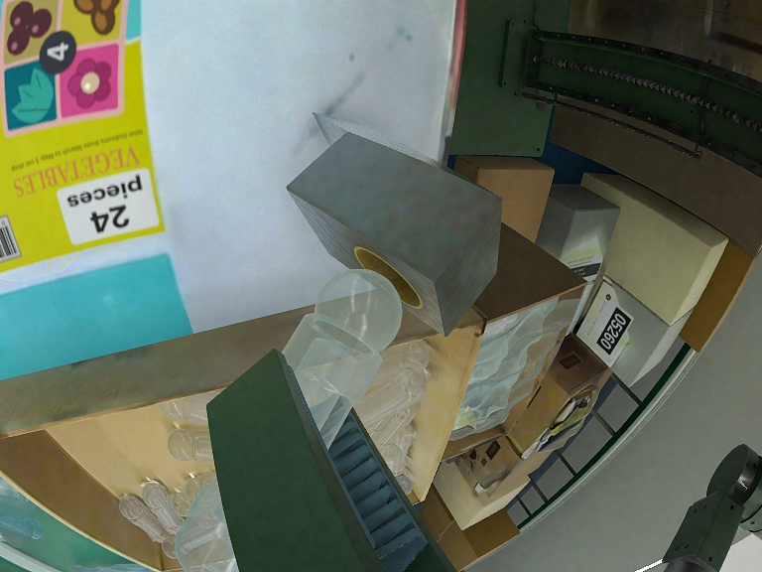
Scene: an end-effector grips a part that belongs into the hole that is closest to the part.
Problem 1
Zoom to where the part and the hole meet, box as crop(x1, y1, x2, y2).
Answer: crop(220, 120, 510, 410)
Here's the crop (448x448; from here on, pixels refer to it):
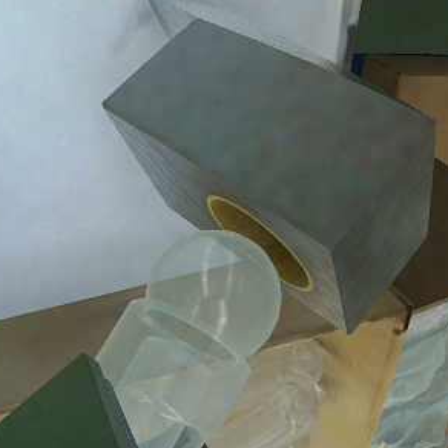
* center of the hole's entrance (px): [258, 245]
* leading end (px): [245, 244]
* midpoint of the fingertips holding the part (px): [97, 442]
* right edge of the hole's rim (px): [306, 287]
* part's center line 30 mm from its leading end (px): [160, 390]
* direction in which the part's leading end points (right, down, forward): [0.46, -0.80, 0.37]
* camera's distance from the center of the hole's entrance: 10.2 cm
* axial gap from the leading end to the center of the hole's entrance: 2.2 mm
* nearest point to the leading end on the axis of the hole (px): [251, 253]
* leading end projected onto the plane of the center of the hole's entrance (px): [253, 235]
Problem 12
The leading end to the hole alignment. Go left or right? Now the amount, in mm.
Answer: right, 1.9 mm
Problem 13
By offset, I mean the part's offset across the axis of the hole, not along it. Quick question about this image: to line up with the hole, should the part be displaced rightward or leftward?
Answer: It should be displaced rightward.
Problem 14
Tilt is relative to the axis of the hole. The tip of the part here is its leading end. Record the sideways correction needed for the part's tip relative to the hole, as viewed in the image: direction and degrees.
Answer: Right, 10.6°
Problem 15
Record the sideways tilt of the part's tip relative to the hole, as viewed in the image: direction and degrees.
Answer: Left, 10.6°
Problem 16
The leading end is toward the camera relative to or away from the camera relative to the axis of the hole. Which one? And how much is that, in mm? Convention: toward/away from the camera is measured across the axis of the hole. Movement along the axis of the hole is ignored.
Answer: toward, 3.1 mm
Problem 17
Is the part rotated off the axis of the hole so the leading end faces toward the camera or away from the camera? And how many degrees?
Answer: away, 10.4 degrees
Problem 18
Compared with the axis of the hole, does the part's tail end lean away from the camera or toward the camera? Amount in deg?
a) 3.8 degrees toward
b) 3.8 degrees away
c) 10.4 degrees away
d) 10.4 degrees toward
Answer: d
